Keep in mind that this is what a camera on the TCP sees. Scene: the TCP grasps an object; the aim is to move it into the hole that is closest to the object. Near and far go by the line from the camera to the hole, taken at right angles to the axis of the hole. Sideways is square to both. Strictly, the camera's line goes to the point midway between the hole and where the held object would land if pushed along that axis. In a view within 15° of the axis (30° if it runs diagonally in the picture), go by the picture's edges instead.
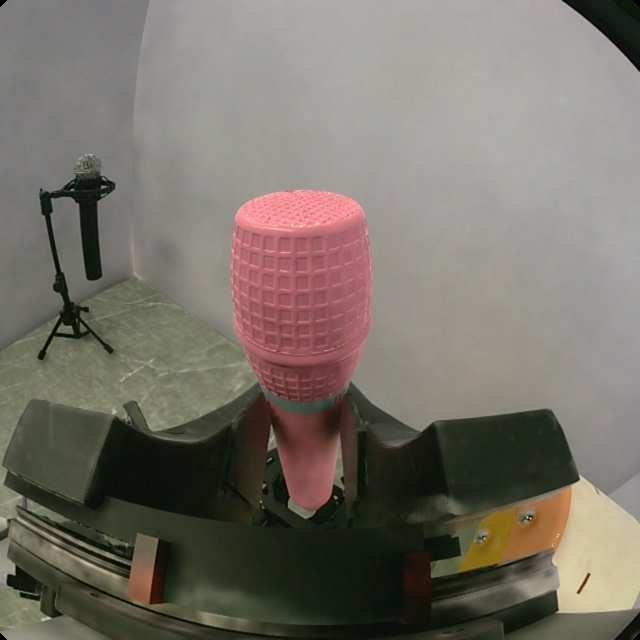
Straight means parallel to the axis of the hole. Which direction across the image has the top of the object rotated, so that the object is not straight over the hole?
Left
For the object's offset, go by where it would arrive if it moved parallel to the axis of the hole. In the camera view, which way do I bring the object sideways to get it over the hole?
To the left
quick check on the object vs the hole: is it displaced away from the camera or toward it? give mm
toward the camera, 4.8 mm
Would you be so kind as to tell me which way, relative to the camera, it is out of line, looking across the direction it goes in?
Toward the camera
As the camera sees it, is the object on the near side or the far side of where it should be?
the near side
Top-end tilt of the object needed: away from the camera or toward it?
The top end needs tilting 6° away from the camera.
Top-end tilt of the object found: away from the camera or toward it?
The top end is tilted 6° toward the camera.
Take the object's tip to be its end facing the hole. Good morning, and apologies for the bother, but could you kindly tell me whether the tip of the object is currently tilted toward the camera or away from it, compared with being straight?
Away
